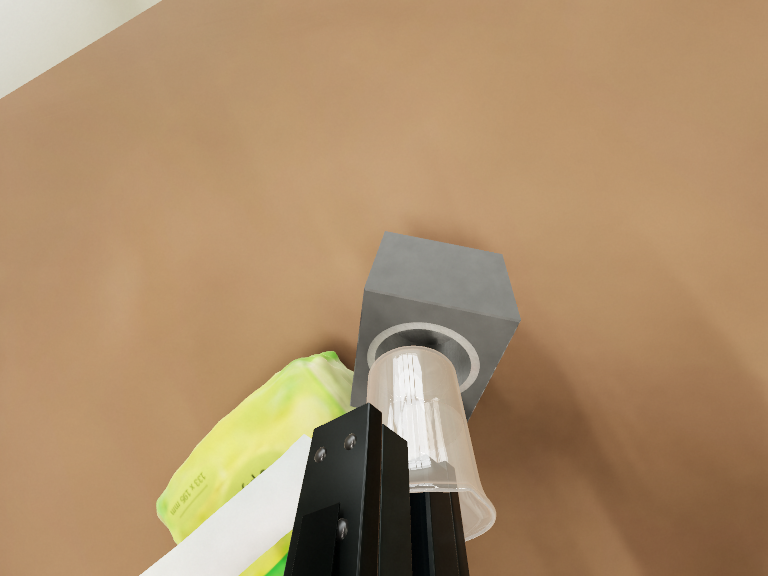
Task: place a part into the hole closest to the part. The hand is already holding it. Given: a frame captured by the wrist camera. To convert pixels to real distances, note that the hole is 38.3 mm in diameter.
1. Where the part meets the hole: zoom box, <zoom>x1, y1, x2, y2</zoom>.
<zoom>300, 310, 520, 530</zoom>
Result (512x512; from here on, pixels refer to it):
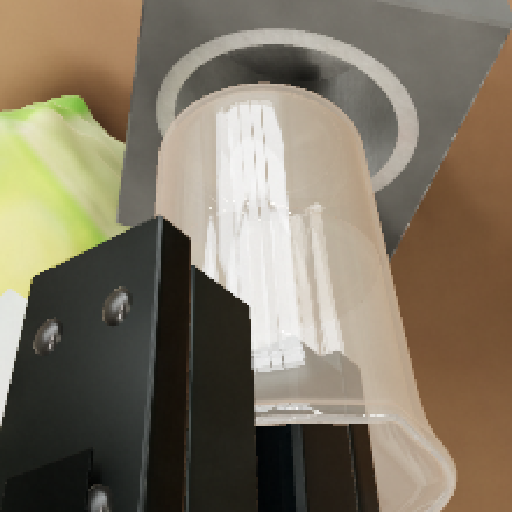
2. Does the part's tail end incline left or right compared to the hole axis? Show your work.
Leading end at (259, 144)
30 mm back along its center line: (272, 318)
If it were straight, that would be at (239, 315)
The difference has a component of 33.5 px right
At about 7.38 px/mm, that's 33.5 / 7.38 = 4.5 mm
Its tail end leans asin(4.5 / 30) = 9° that way, so its leading end points left
Answer: Right
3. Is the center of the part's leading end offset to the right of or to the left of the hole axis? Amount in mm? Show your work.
Leading end at (259, 144), hole at (283, 127)
Gap along the axis ≈ 3.6 mm
Pushed straight in, it lands at (261, 128)
Its miss has a component of 22.3 px left
Scale that way ≈ 5.84 px/mm
Offset = 22.3 / 5.84 = 3.8 mm
Answer: 3.8 mm left
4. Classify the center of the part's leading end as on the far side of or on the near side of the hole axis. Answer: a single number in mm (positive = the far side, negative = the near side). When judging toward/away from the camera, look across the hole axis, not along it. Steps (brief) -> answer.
Leading end at (259, 144), hole at (283, 127)
Gap along the axis ≈ 3.6 mm
Pushed straight in, it lands at (261, 128)
Its miss has a component of 3.4 px to the far side
Scale that way ≈ 3.93 px/mm
Offset = 3.4 / 3.93 = 0.9 mm
Answer: 0.9
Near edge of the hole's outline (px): (292, 45)
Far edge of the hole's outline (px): (275, 197)
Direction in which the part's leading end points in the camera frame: [0.01, -0.57, 0.82]
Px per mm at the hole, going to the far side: 4.0
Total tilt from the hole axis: 9 degrees
